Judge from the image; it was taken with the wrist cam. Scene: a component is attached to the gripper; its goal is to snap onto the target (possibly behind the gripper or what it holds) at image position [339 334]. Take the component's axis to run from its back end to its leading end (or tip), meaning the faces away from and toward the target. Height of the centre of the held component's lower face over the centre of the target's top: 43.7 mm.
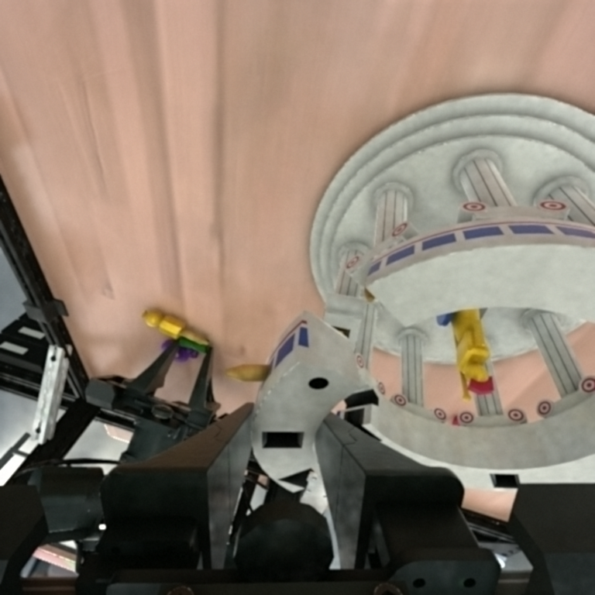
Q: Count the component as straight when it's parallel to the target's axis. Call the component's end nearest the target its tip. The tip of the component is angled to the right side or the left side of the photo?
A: It is angled to the left side.

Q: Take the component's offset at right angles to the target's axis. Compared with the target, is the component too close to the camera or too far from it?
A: Too far
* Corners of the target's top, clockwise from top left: (323, 311), (362, 318), (353, 356), (318, 348)
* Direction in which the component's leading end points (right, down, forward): [-0.03, -0.64, 0.77]
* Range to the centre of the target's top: 20.5 cm
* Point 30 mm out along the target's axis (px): (331, 373)
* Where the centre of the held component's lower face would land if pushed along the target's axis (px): (315, 331)
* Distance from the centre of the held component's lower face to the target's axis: 14.5 mm
